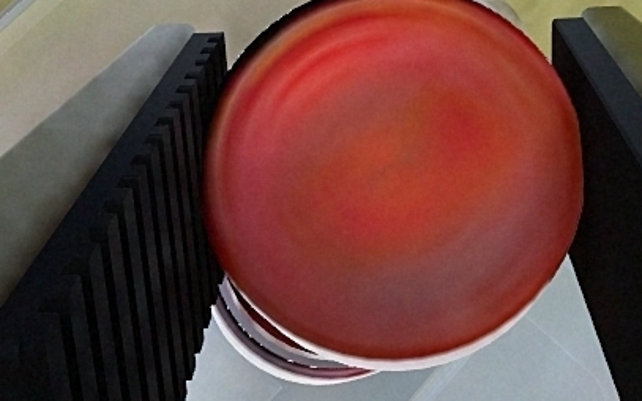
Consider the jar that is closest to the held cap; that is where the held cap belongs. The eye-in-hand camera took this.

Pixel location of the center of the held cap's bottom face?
(394, 190)
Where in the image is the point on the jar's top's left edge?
(219, 234)
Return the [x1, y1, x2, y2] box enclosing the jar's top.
[220, 122, 455, 356]
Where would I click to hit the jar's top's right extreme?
(456, 239)
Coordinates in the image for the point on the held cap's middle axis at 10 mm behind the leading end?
(391, 167)
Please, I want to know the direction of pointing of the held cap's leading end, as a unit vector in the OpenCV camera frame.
[0.01, 0.23, 0.97]
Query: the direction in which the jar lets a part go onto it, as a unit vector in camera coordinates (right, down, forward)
[-0.15, 0.22, 0.96]
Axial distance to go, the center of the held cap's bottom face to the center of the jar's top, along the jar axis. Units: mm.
Can't tell exactly when looking along the axis: probably 25 to 39 mm. A look from the side would settle it.
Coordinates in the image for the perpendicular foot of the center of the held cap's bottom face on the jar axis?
(368, 192)
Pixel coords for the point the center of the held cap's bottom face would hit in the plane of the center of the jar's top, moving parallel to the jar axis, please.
(360, 234)
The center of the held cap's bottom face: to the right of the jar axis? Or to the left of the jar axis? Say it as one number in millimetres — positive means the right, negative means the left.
2.5
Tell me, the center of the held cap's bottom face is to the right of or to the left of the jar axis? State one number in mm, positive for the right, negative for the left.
2.5
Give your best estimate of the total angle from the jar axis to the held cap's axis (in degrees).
9.6°
